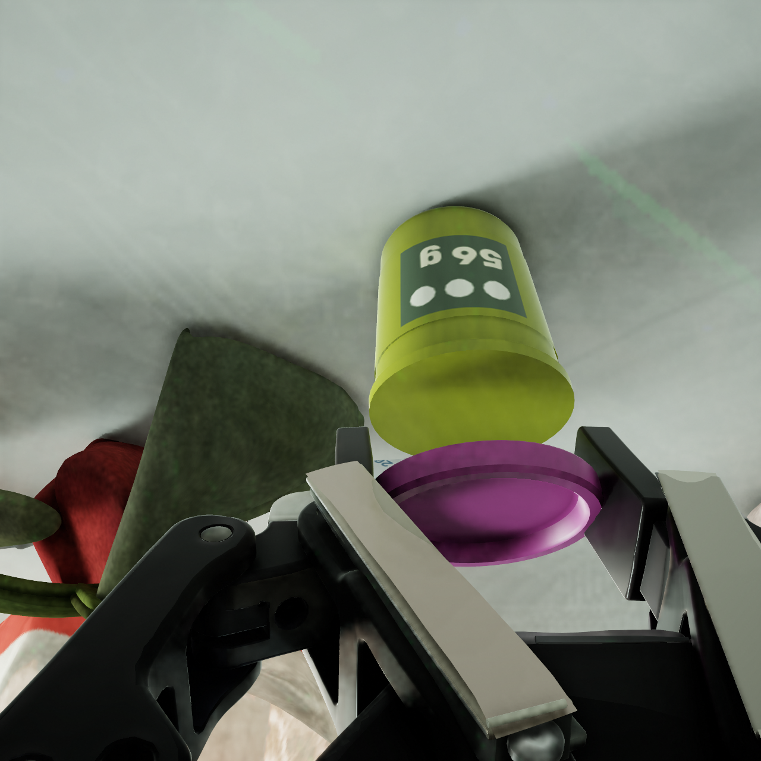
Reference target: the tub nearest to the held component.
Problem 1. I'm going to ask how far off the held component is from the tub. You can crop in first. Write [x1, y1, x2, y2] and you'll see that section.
[270, 230, 700, 660]
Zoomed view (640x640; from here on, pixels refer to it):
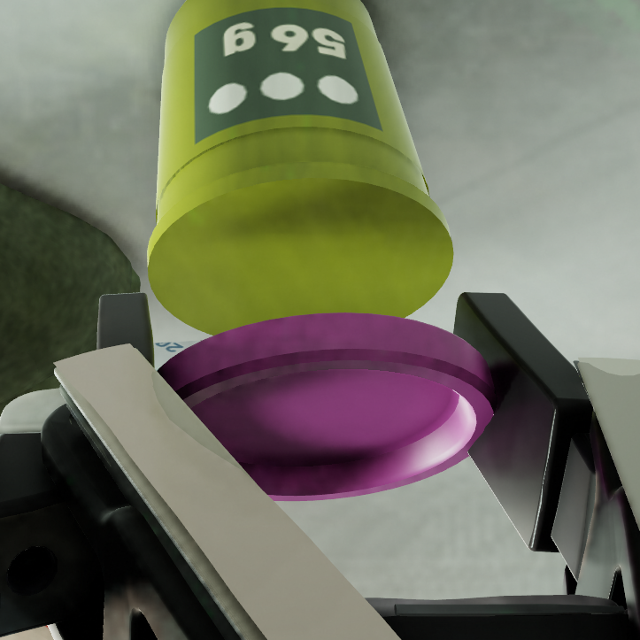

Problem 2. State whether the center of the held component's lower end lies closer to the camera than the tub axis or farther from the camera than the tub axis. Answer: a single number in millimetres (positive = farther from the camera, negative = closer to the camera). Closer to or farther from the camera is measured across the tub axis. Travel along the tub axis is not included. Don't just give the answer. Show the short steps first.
Leading end at x=313, y=398, tub at x=299, y=271
Gap along the axis ≈ 20.4 mm
Pushed straight on, it lands at x=302, y=279
Its miss has a component of 7.7 px farther from the camera
Scale that way ≈ 3.5 px/mm
Offset = 7.7 / 3.5 = 2.2 mm
Answer: 2.2

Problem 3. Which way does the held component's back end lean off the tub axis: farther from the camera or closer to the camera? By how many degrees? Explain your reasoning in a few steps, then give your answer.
If it were straight, the held component would be seen about 64° from end-on
It's seen about 65° from end-on
Its back end leans 65 - 64 = 1° farther from the camera, so its leading end points closer to the camera
Answer: Farther, 1°

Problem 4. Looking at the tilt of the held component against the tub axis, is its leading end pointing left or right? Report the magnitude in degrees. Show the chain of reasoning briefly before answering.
Leading end at x=313, y=398
10 mm back along its center line: x=321, y=463
If it were straight, that would be at x=319, y=463
The difference has a component of 1.7 px right
At about 7.24 px/mm, that's 1.7 / 7.24 = 0.2 mm
Its back end leans asin(0.2 / 10) = 1° that way, so its leading end points left
Answer: Left, 1°

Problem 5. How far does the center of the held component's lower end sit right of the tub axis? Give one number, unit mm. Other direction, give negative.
0.5

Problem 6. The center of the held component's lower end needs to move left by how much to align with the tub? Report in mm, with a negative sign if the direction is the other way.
0.5
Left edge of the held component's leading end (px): x=141, y=413
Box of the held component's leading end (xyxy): [140, 311, 490, 465]
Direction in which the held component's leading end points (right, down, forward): [-0.03, -0.82, 0.56]
